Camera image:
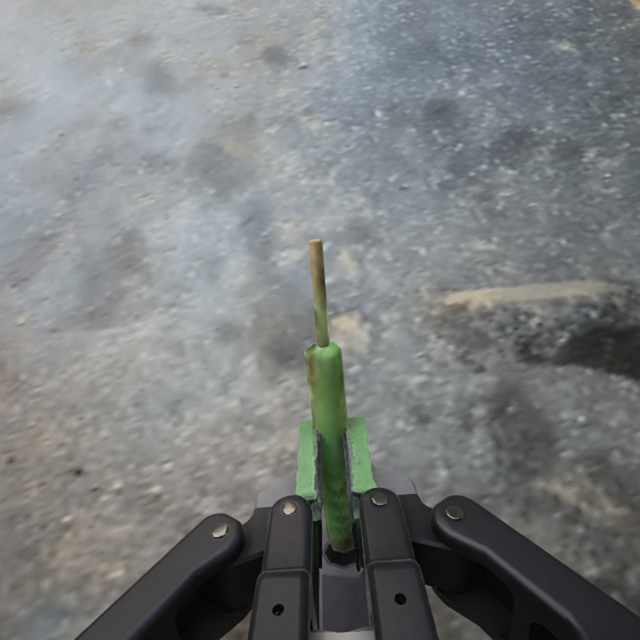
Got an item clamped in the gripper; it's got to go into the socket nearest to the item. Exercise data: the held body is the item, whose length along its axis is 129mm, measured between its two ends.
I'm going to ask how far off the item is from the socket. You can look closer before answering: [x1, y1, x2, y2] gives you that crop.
[250, 430, 400, 580]
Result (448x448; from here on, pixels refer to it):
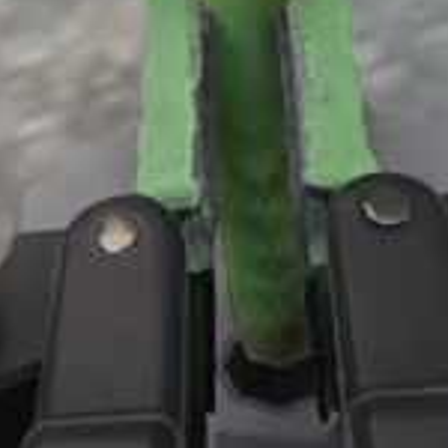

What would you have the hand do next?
Swing the item's back end 4° to the right and 13° away from the viewer, pivoting on its leading end. Move the item 3.2 mm toward the viewer. Then guide it straight in.

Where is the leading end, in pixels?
(278, 333)

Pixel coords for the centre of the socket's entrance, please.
(276, 365)

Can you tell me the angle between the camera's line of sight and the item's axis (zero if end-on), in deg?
40°

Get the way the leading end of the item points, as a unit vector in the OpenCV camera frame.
[0.10, 0.93, 0.36]

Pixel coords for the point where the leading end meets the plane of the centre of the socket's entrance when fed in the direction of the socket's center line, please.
(278, 349)
